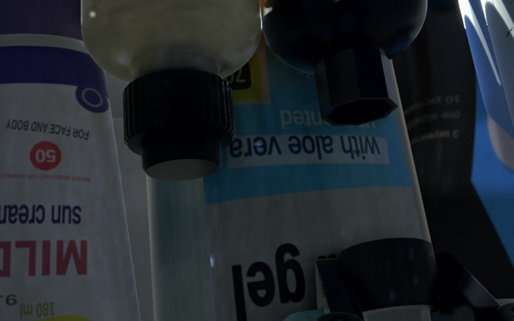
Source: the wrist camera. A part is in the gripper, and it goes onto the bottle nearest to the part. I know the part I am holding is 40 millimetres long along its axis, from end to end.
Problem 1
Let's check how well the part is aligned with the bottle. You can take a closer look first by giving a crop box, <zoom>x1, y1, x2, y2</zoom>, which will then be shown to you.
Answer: <zoom>200, 21, 500, 321</zoom>
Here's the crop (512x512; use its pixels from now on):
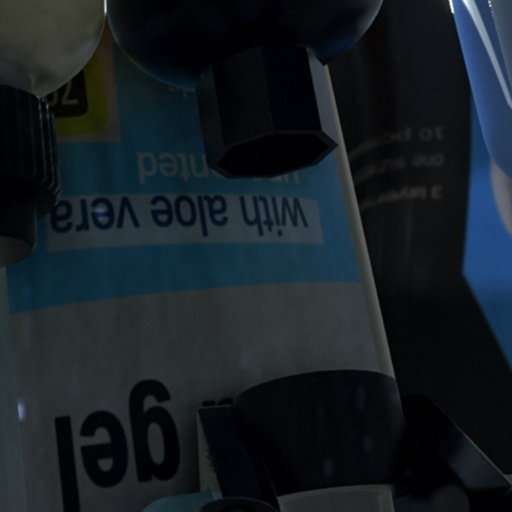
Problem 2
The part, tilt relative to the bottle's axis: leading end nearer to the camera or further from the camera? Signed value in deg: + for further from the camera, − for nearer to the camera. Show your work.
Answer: If it were straight, the part would be seen about 83° from end-on
It's seen about 76° from end-on
Its back end leans 83 - 76 = 7° nearer to the camera, so its leading end points further from the camera
Final answer: 7
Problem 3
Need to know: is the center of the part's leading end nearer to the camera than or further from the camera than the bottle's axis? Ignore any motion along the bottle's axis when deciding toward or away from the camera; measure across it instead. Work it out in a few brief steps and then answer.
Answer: Leading end at [312, 391], bottle at [272, 155]
Gap along the axis ≈ 36.0 mm
Pushed straight on, it lands at [276, 182]
Its miss has a component of 27.3 px further from the camera
Scale that way ≈ 2.08 px/mm
Offset = 27.3 / 2.08 = 13.1 mm
Final answer: further
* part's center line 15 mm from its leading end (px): [329, 485]
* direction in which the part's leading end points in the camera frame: [-0.08, -0.91, 0.40]
